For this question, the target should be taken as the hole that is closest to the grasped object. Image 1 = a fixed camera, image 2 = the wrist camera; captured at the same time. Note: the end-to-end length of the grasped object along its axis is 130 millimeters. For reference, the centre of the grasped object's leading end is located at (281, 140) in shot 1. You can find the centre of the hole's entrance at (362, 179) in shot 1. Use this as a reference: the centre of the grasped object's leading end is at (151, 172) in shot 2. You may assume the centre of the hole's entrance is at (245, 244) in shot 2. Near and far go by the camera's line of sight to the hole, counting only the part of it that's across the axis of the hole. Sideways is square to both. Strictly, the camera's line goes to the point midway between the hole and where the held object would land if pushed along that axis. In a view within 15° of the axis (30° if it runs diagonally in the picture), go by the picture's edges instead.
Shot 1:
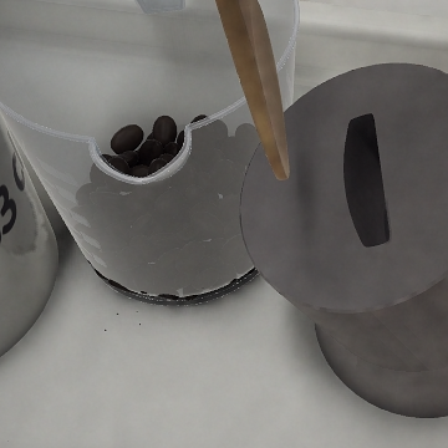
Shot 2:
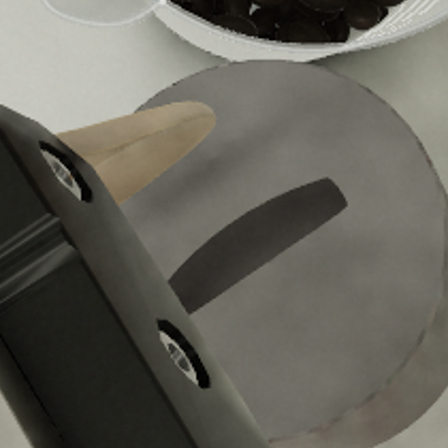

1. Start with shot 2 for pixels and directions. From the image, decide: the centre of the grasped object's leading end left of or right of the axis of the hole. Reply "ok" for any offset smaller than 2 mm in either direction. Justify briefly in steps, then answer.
Leading end at (151, 172), hole at (245, 244)
Gap along the axis ≈ 27.5 mm
Pushed straight in, it lands at (206, 215)
Its miss has a component of 38.7 px left
Scale that way ≈ 5.88 px/mm
Offset = 38.7 / 5.88 = 6.6 mm
Final answer: Left
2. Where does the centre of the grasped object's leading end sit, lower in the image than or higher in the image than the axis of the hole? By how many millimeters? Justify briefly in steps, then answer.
Leading end at (151, 172), hole at (245, 244)
Gap along the axis ≈ 27.5 mm
Pushed straight in, it lands at (206, 215)
Its miss has a component of 32.4 px up in the image
Scale that way ≈ 5.89 px/mm
Offset = 32.4 / 5.89 = 5.5 mm
Final answer: Higher, 5.5 mm
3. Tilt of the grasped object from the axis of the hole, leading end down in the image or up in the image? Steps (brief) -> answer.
Leading end at (151, 172)
20 mm back along its center line: (110, 172)
If it were straight, that would be at (101, 131)
The difference has a component of 40.1 px down in the image
At about 7.26 px/mm, that's 40.1 / 7.26 = 5.5 mm
Its rear end leans asin(5.5 / 20) = 16° that way, so its leading end points up in the image
Final answer: Up
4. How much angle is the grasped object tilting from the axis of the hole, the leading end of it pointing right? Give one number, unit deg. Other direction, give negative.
-3
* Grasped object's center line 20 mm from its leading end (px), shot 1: (263, 89)
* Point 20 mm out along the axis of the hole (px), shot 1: (329, 136)
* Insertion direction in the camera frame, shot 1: [0.41, 0.42, 0.81]
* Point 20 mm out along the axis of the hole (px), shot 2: (210, 216)
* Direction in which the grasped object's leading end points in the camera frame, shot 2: [0.30, -0.05, 0.95]
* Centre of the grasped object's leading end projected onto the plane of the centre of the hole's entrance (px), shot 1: (331, 199)
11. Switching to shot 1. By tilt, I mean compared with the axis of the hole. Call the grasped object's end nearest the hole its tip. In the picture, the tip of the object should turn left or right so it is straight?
right
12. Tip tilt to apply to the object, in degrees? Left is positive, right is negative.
-11°
